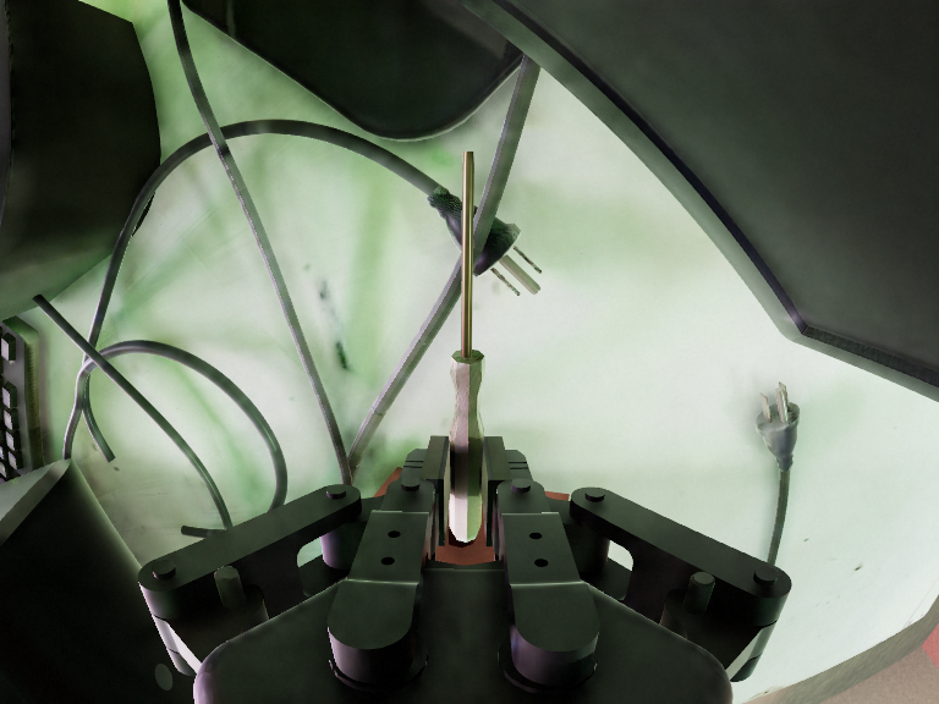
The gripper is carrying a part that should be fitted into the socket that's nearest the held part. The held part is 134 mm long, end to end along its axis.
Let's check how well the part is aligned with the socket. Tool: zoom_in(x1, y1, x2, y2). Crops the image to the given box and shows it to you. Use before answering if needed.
zoom_in(380, 420, 560, 600)
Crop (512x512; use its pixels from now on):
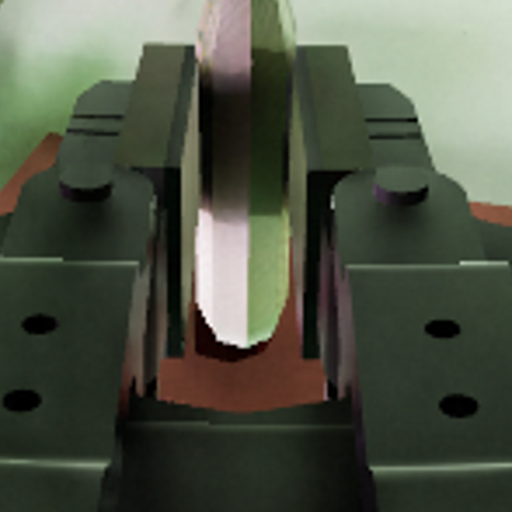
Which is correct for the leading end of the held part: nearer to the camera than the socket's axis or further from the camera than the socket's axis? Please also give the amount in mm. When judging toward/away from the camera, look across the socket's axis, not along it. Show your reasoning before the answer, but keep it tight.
Leading end at (242, 317), socket at (228, 330)
Gap along the axis ≈ 8.3 mm
Pushed straight in, it lands at (242, 362)
Its miss has a component of 31.4 px nearer to the camera
Scale that way ≈ 4.57 px/mm
Offset = 31.4 / 4.57 = 6.9 mm
=> 6.9 mm nearer
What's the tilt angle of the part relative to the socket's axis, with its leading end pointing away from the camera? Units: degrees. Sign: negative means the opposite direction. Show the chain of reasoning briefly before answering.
If it were straight, the part would be seen about 50° from end-on
It's seen about 42° from end-on
Its back end leans 50 - 42 = 8° nearer to the camera, so its leading end points further from the camera
=> 8
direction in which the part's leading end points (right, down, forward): [-0.01, 0.90, 0.43]
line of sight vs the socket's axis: 49 degrees
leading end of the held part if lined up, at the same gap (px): (228, 286)
